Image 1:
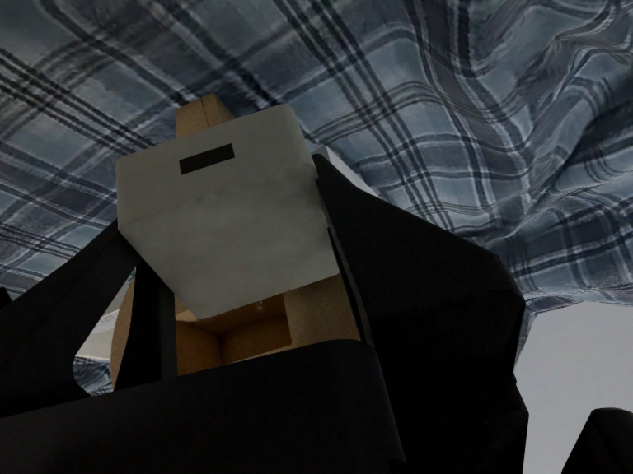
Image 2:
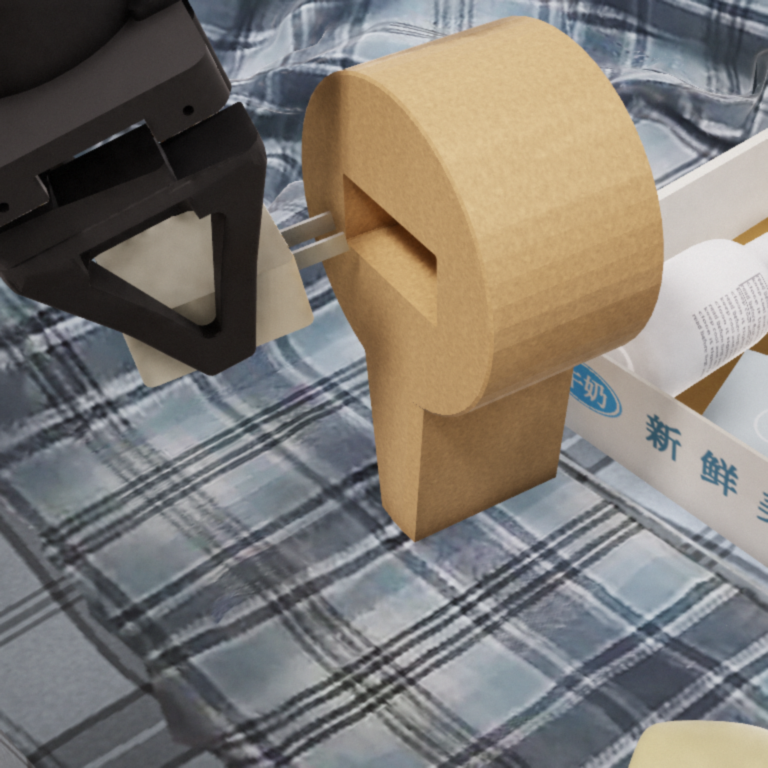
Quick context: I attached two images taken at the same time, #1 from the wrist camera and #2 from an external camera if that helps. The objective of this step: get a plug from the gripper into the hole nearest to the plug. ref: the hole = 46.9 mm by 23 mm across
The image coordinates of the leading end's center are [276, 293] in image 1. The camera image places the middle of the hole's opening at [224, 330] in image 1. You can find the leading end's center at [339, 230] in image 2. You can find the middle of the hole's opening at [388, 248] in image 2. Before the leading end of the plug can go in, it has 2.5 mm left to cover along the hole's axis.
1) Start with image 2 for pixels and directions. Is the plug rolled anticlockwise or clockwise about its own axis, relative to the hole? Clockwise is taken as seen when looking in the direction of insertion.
Anticlockwise
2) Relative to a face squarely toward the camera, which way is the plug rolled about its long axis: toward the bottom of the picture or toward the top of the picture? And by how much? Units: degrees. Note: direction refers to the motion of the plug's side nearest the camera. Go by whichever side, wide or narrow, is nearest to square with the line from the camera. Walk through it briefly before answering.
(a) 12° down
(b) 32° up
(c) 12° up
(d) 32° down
Across its leading end, its midline runs from [336, 222] to [341, 238]
Square to the camera, that would run from [335, 220] to [343, 239]
So it's rolled about 32° toward the bottom of the picture
=> d
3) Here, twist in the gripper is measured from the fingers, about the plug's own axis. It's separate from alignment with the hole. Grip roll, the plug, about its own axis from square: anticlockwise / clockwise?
Anticlockwise
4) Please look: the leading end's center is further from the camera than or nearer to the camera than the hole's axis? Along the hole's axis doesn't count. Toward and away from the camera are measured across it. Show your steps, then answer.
Image 2: leading end at [339, 230], hole at [388, 248]
Image 1: leading end at [276, 293], hole at [224, 330]
Let g be the gap along the axis, d the offset away from image 2's camera, and s the offset downward in image 2
s ≈ -9.4 mm
In image 2 it looks 11.1 mm out along the axis: 0.91 g + 0.42 d + 0.01 s = 11.1
In image 1 it looks -17.0 mm across the axis (down is positive): -0.95 d - 0.32 s = -17.0
Solving: g = 2.6 mm, d = 21.1 mm
=> Further
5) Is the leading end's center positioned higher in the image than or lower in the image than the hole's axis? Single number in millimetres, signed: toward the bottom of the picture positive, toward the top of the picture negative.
-9.4
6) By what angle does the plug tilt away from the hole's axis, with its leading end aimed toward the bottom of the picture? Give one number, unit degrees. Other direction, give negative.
-1
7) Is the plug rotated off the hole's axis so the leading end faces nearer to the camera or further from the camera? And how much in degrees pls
Nearer, 16°
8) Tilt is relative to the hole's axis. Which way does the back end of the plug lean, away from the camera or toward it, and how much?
Away from the camera, 16 degrees.
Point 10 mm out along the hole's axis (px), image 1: [209, 325]
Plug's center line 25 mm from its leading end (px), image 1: [256, 253]
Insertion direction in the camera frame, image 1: [0.34, 0.34, 0.88]
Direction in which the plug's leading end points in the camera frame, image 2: [0.92, -0.37, 0.11]
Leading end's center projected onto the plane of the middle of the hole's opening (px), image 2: [347, 227]
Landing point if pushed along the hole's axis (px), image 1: [279, 295]
